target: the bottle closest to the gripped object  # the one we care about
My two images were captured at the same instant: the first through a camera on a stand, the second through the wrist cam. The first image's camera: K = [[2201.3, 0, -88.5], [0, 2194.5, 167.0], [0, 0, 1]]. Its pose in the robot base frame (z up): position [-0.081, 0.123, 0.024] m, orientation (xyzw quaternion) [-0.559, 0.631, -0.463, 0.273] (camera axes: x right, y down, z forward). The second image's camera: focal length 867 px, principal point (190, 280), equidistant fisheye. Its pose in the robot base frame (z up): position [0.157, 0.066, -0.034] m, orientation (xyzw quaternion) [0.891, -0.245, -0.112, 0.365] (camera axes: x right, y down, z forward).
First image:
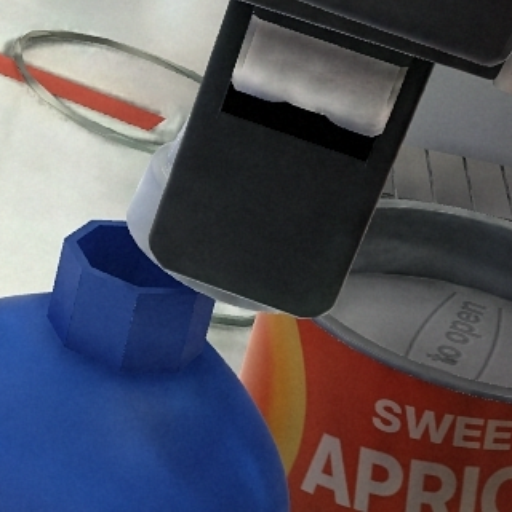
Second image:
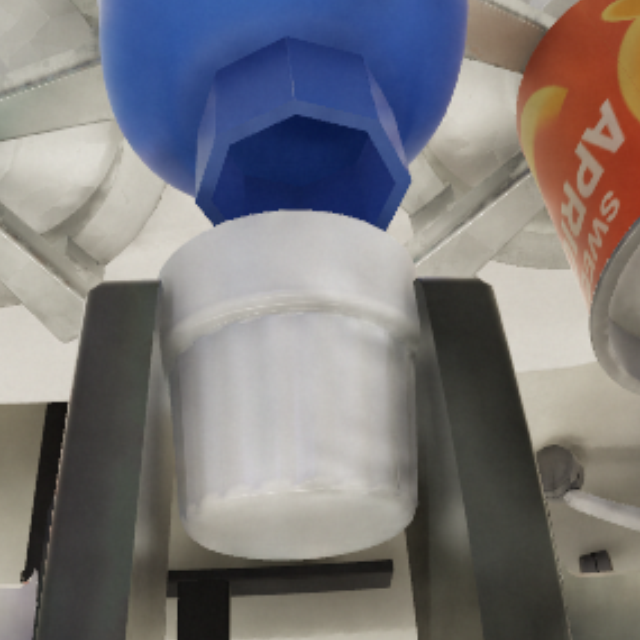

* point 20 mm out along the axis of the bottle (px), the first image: (180, 108)
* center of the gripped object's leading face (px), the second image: (286, 290)
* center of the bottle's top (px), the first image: (143, 255)
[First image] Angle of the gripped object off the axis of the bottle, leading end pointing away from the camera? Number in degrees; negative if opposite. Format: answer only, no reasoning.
1
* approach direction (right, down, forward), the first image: [-0.17, 0.89, 0.42]
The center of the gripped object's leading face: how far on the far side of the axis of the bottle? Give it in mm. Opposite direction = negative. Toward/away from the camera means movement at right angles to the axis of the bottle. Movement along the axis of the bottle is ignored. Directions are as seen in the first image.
-2.0
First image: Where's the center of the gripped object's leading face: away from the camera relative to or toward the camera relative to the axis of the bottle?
toward
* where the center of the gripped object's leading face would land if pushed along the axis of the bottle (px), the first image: (212, 280)
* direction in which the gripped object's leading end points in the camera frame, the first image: [-0.33, 0.83, 0.45]
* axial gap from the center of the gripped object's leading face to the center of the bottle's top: 3.6 mm
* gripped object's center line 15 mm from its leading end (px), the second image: (294, 435)
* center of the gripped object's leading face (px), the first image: (219, 254)
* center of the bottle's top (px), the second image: (304, 192)
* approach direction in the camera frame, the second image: [0.02, -0.71, 0.71]
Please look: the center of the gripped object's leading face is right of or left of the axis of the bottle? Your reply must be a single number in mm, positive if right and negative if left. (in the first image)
8.8
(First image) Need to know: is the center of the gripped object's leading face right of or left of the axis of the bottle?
right
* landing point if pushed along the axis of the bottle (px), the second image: (284, 263)
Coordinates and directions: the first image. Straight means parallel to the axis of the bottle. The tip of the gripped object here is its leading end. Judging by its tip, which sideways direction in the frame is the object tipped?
Left
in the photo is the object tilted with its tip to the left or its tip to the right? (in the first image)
left
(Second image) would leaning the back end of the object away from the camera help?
no
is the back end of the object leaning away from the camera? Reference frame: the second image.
yes
